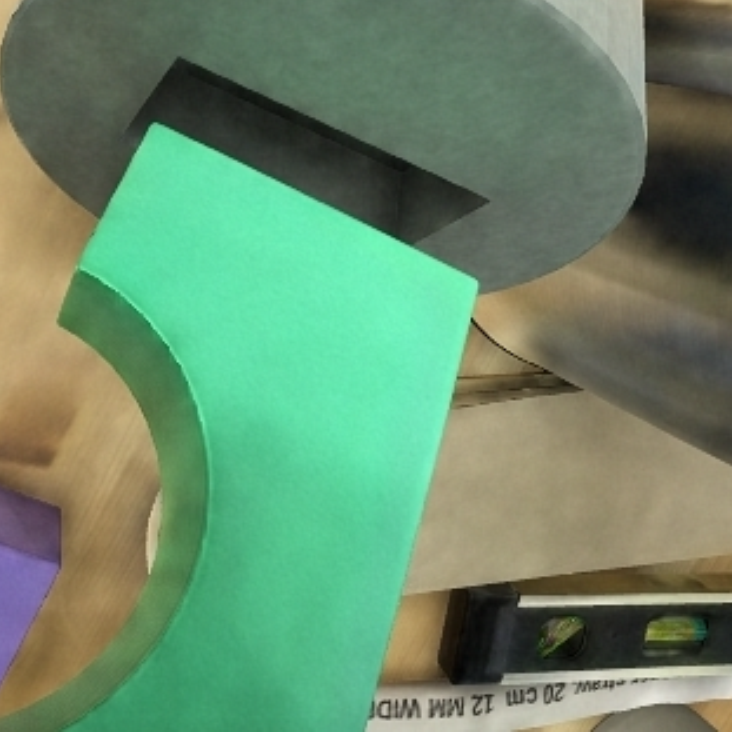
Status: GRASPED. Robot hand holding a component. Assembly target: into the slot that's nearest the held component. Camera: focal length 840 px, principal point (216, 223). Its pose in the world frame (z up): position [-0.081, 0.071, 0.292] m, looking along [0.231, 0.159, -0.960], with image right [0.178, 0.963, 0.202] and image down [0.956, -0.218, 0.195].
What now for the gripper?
Tilt the component's tail end 9° right, pivoting on its leading end. Roll it 8° clockwise, as seen from its tail end. Shift the component 1 mm left and 4 mm closer to the camera. Then slide it straight in.
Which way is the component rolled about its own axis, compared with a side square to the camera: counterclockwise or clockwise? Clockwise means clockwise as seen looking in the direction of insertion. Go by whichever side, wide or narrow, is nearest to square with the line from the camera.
Clockwise
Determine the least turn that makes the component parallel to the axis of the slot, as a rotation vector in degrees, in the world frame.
[-5, 1, 7]
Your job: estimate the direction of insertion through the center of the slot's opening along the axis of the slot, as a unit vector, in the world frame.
[-0.67, 0.47, -0.57]
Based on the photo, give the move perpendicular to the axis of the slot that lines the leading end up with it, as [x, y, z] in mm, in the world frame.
[-3.1, -0.6, 3.1]
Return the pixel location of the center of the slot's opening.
(299, 169)
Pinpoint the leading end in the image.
(288, 234)
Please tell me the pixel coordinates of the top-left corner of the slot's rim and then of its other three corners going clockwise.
(176, 54), (491, 200), (392, 257), (118, 140)
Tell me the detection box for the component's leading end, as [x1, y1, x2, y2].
[122, 116, 481, 330]
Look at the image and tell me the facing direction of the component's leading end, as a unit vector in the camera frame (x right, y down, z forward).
[0.36, -0.81, 0.47]
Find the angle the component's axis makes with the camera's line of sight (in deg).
61°
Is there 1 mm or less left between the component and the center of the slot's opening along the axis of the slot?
No
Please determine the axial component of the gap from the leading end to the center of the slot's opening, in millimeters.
14 mm
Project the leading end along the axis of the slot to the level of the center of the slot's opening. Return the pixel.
(299, 180)
